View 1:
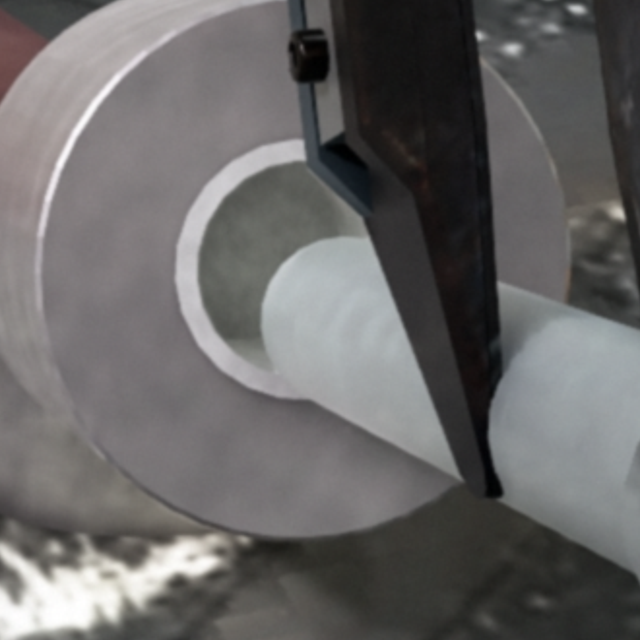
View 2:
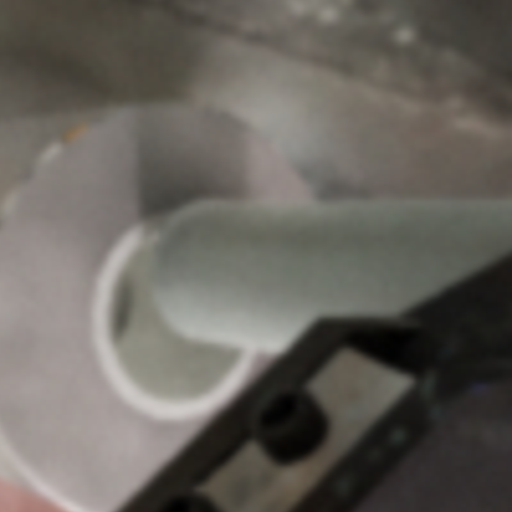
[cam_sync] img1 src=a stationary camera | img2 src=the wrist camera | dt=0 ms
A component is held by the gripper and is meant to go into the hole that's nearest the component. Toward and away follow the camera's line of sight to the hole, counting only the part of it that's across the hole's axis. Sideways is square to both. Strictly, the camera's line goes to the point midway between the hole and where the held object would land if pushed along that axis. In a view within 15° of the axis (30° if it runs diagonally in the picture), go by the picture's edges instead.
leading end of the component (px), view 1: (347, 321)
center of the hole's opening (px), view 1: (308, 269)
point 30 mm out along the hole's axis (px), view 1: (375, 297)
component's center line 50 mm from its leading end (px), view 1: (477, 376)
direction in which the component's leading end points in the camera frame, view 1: [-0.24, -0.10, 0.96]
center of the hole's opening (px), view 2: (182, 315)
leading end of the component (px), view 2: (203, 270)
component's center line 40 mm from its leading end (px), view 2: (382, 283)
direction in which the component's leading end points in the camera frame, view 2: [-0.68, -0.03, 0.74]
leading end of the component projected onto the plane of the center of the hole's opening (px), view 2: (195, 269)
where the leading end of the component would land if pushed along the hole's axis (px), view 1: (343, 319)

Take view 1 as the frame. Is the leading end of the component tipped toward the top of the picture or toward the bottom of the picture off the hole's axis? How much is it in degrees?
0°

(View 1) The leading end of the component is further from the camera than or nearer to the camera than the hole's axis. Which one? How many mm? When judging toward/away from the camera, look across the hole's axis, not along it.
further, 6 mm

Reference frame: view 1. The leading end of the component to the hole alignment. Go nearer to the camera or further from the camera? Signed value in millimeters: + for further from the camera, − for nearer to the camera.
-6

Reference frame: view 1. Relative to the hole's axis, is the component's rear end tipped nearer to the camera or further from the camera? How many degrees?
further, 1°

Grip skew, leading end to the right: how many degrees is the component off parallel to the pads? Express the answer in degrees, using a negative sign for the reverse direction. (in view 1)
0
